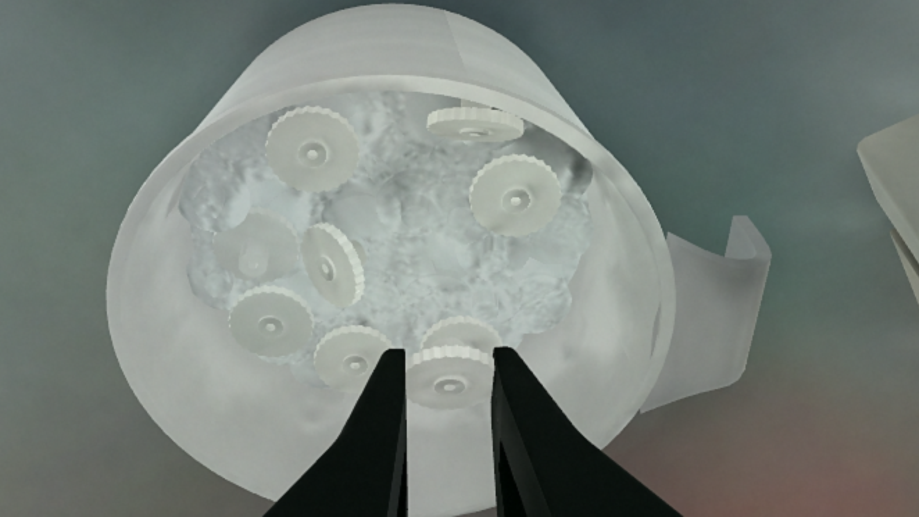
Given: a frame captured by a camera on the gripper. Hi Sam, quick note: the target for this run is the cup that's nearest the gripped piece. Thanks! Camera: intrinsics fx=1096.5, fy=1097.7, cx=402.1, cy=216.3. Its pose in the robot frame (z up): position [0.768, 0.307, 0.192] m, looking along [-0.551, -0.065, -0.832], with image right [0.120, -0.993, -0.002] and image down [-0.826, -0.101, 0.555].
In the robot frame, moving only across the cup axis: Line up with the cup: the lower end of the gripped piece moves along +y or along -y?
+y
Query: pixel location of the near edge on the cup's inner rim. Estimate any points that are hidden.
(382, 91)
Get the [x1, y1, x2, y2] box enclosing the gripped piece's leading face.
[431, 337, 463, 355]
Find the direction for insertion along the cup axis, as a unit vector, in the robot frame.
[0.00, 0.00, -1.00]
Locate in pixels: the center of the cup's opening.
(391, 331)
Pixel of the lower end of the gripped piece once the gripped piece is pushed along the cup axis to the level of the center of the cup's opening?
(446, 325)
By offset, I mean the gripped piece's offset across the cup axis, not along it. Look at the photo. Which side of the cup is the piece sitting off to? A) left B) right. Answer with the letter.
B
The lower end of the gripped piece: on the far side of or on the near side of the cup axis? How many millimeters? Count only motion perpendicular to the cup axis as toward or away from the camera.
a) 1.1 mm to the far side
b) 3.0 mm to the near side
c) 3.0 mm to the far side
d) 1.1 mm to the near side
d
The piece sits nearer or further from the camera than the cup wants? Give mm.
Nearer, 1.1 mm.
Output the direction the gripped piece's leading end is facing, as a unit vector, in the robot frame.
[0.28, 0.05, -0.96]
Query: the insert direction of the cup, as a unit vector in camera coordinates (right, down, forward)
[0.00, -0.55, 0.83]
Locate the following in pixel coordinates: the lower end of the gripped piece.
(447, 346)
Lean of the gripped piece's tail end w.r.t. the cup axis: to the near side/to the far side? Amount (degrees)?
16° to the far side
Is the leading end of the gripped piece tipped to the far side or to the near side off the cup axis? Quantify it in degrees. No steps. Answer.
16° to the near side
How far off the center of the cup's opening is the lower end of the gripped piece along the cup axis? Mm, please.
5.3 mm
